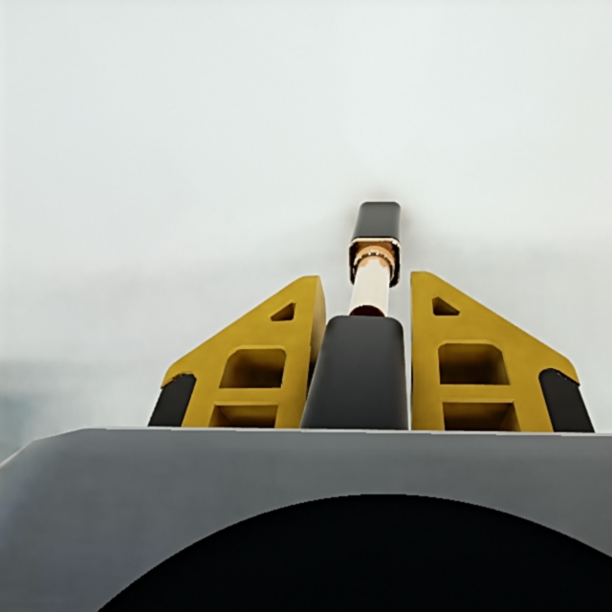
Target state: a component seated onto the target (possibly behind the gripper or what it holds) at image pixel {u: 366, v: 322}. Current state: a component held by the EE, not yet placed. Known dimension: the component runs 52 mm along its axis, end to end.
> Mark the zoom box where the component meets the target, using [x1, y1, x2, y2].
[250, 190, 520, 460]
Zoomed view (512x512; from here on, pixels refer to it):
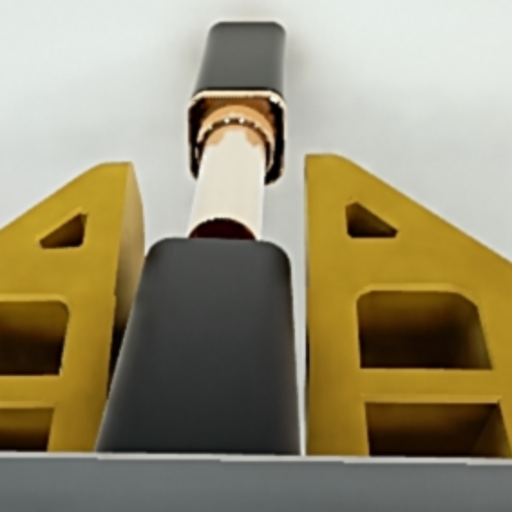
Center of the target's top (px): (221,251)
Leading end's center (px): (216,305)
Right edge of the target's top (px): (260,256)
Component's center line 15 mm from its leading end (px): (209,376)
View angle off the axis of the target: 26°
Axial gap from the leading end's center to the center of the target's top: 21.9 mm
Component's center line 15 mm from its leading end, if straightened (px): (206,386)
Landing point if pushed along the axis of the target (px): (227,218)
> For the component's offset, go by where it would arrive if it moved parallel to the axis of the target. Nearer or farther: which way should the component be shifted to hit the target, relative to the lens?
Farther
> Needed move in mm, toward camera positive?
-4.5 mm
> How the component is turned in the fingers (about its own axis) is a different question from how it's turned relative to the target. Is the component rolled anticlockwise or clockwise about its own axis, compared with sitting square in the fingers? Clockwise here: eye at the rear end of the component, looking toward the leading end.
Clockwise
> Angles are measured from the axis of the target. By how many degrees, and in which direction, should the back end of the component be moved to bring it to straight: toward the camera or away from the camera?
4°, away from the camera
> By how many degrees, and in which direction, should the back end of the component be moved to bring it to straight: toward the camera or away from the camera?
4°, away from the camera
